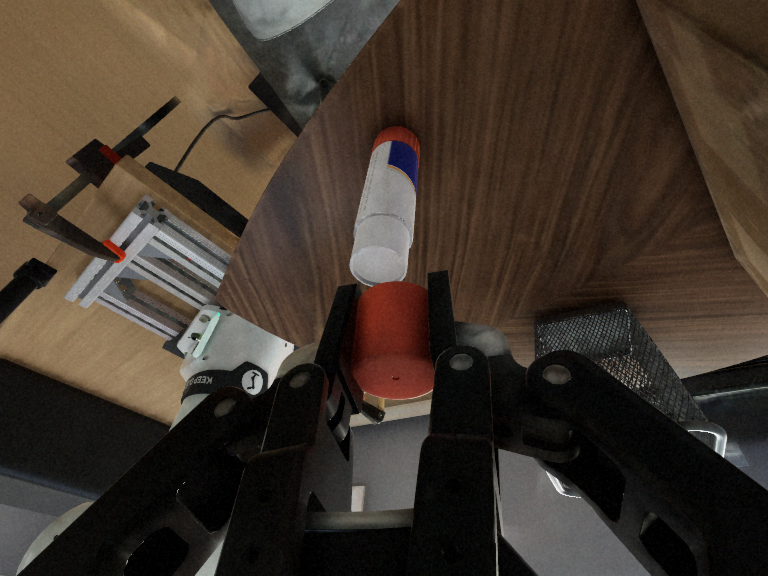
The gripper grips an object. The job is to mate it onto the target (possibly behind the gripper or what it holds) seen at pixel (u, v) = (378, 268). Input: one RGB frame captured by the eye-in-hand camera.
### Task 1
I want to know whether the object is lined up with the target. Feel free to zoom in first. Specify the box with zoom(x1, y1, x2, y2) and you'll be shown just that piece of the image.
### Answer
zoom(230, 210, 530, 510)
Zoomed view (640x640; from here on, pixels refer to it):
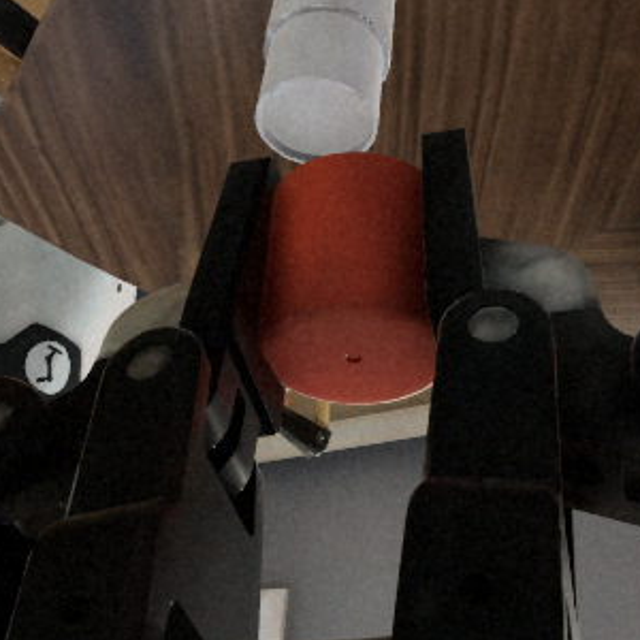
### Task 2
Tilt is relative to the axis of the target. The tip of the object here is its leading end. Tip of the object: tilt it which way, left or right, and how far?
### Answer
3° to the right
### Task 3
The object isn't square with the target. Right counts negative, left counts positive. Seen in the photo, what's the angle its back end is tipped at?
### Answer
-3°
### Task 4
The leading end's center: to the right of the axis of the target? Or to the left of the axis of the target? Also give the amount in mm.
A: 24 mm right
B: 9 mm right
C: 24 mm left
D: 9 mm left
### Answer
B
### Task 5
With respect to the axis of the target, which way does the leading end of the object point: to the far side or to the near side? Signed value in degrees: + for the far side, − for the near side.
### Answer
1
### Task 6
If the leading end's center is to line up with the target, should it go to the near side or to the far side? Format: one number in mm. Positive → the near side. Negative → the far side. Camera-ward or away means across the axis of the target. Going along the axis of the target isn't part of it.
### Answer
-10
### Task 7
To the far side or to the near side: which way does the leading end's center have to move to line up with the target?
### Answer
Far side
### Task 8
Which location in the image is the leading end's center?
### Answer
(357, 211)
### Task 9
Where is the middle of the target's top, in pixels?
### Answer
(316, 124)
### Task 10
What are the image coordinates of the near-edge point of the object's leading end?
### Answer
(367, 150)
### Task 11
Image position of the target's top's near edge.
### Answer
(320, 77)
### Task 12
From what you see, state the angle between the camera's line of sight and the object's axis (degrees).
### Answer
49
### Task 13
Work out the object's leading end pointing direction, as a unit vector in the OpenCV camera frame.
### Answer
[0.04, -0.72, 0.69]
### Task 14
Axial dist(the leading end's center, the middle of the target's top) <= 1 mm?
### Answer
No
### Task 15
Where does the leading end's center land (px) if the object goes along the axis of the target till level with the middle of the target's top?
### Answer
(368, 91)
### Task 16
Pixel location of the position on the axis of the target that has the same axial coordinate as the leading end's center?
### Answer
(298, 242)
